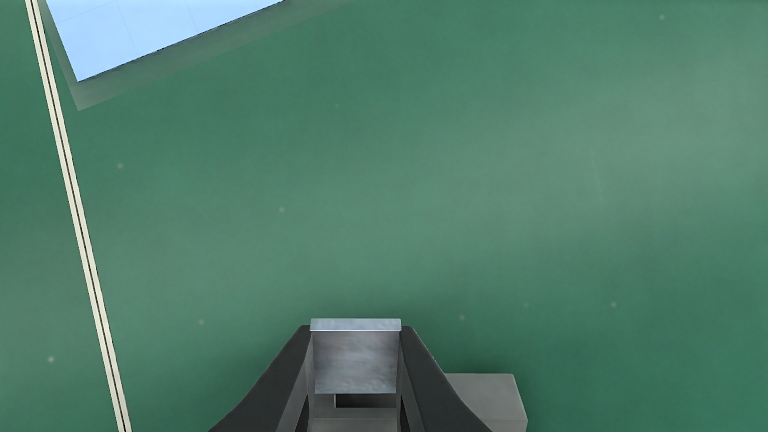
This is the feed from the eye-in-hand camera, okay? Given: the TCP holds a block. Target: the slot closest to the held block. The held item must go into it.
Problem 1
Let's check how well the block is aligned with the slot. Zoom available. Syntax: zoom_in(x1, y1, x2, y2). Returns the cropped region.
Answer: zoom_in(220, 192, 460, 432)
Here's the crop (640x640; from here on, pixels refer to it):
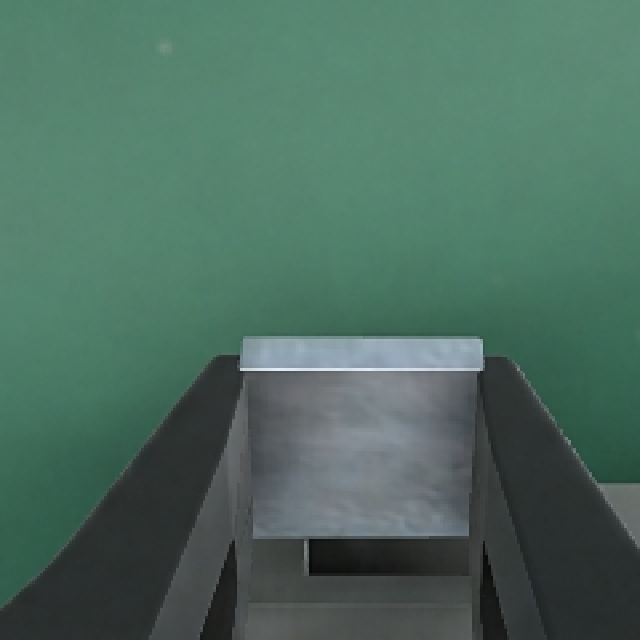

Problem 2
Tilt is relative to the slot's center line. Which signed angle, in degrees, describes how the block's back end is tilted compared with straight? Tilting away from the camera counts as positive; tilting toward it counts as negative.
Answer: -2°

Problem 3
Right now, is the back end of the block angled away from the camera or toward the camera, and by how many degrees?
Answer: Toward the camera, 2 degrees

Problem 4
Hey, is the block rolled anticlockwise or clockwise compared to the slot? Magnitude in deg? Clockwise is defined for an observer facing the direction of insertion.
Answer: anticlockwise, 1°

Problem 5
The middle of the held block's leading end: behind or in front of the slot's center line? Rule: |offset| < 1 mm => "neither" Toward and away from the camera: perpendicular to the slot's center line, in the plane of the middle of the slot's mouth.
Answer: in front

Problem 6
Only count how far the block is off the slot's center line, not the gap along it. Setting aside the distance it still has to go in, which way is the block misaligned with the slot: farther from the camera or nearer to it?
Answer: Nearer

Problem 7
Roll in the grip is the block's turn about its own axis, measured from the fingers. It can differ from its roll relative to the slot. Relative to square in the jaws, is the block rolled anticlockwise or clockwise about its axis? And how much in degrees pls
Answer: 0°

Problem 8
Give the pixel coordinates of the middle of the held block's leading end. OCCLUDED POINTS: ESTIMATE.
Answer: (362, 519)

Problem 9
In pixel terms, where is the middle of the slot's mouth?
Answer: (419, 550)

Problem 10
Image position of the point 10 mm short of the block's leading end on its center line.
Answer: (362, 439)

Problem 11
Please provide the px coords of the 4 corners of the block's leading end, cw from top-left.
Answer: (253, 502), (472, 502), (474, 537), (248, 538)

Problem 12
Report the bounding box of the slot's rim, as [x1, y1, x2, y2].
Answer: [302, 526, 537, 575]

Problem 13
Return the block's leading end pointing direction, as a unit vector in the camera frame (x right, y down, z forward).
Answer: [-0.03, 0.86, 0.50]

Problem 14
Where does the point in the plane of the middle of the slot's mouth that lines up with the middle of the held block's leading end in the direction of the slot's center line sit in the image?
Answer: (363, 574)

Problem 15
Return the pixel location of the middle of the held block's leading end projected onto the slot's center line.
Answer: (420, 496)

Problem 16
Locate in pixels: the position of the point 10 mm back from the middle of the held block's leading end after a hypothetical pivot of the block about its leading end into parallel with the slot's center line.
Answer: (361, 436)
